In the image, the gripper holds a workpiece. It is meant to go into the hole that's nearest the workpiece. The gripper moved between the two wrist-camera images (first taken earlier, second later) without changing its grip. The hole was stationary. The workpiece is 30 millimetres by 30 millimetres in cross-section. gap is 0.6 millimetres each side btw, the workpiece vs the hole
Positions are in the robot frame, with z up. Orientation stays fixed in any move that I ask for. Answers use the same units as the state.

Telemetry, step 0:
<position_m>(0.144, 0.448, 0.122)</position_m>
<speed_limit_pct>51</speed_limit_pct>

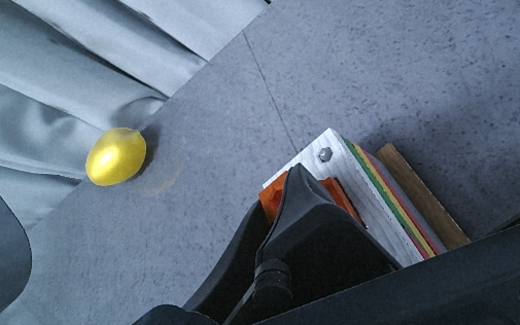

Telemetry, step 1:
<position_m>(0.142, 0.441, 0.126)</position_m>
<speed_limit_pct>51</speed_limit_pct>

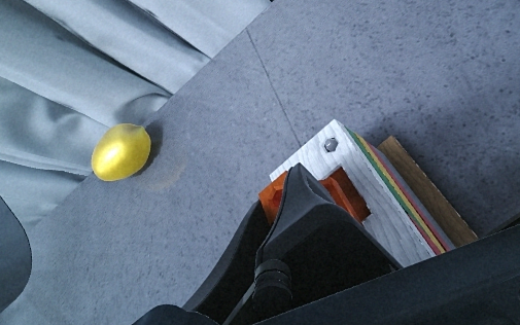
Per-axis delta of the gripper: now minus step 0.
(-0.002, -0.007, 0.004)

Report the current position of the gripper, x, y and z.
(0.142, 0.441, 0.126)

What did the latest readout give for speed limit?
51%
